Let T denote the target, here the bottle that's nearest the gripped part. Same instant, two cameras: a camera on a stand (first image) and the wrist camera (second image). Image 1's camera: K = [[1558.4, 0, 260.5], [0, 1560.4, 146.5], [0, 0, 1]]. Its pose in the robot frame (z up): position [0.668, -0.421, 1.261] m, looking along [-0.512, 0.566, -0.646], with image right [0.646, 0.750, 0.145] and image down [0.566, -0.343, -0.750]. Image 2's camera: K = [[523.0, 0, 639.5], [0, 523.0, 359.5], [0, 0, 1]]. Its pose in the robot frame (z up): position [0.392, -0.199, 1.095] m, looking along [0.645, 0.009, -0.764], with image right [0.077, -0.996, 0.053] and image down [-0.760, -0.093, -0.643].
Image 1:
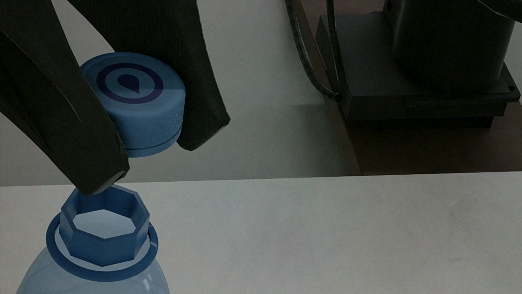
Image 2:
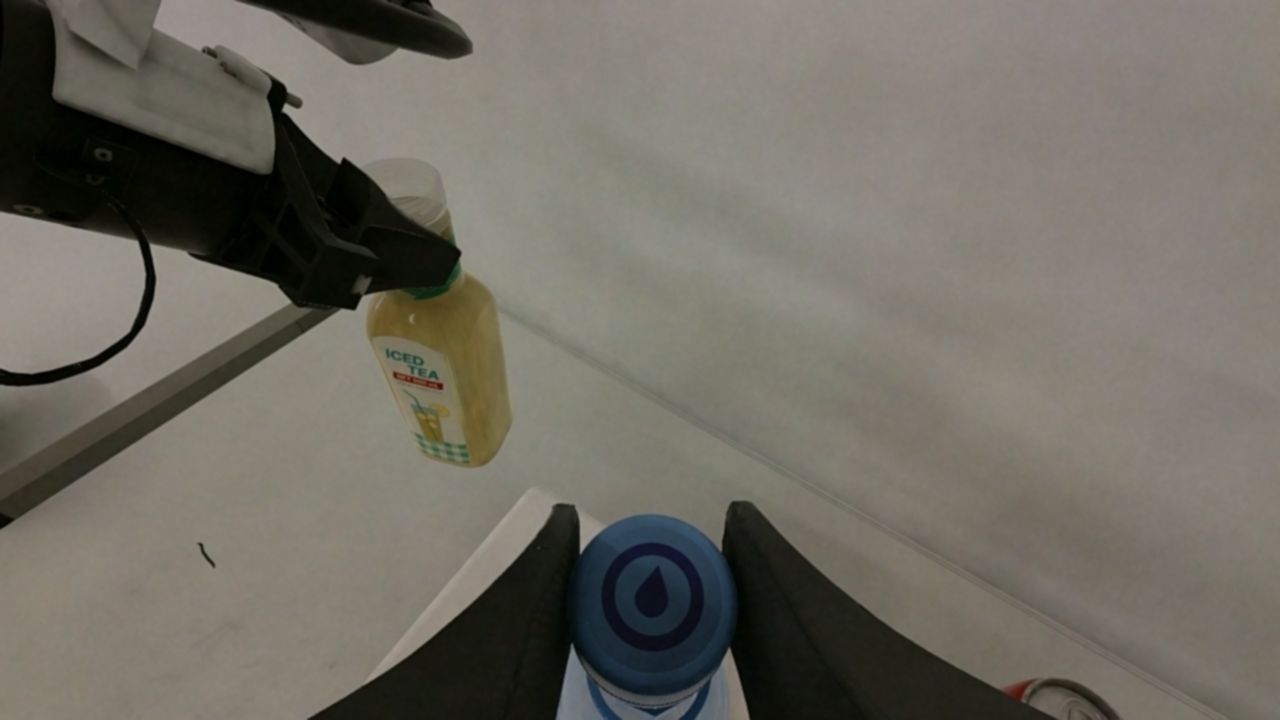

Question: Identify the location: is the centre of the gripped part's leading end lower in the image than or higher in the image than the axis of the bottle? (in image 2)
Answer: Higher
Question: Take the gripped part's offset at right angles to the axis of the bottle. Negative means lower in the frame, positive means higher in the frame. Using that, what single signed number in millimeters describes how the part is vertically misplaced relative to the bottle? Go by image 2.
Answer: +0.9 mm
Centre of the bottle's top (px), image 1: [105, 211]
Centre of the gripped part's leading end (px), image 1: [124, 121]
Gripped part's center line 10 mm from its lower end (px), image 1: [128, 92]
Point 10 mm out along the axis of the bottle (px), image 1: [108, 185]
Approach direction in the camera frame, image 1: [-0.15, 0.75, 0.65]
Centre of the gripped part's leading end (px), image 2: [649, 613]
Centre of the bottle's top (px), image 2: [652, 654]
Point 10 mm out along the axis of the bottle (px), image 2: [655, 644]
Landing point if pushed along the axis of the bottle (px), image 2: [640, 650]
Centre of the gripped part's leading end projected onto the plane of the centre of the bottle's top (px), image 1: [114, 208]
